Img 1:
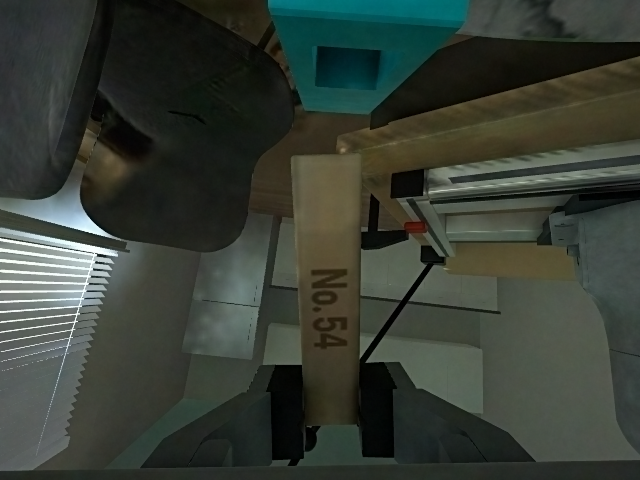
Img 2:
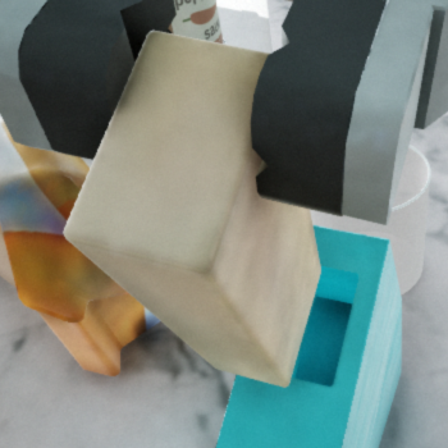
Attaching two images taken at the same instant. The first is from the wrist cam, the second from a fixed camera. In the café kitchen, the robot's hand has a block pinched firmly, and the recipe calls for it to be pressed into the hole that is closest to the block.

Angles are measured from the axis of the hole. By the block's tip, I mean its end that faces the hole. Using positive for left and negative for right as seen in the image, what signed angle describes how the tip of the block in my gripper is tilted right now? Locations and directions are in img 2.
6°

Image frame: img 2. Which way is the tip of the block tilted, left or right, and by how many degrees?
Left, 6 degrees

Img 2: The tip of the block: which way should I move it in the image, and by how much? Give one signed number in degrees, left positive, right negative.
-6°

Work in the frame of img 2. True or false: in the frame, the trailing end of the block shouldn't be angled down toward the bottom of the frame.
False

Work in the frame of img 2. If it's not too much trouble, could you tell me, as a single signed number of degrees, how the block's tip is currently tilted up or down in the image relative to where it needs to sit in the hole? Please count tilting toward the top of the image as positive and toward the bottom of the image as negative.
-2°

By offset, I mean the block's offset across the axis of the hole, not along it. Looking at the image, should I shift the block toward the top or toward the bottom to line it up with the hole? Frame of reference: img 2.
Shift it toward the top of the image.

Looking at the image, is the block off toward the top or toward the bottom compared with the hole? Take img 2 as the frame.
It's off toward the bottom of the image.

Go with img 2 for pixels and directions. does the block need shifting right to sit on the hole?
yes

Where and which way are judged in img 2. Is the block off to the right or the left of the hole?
It's off to the left.
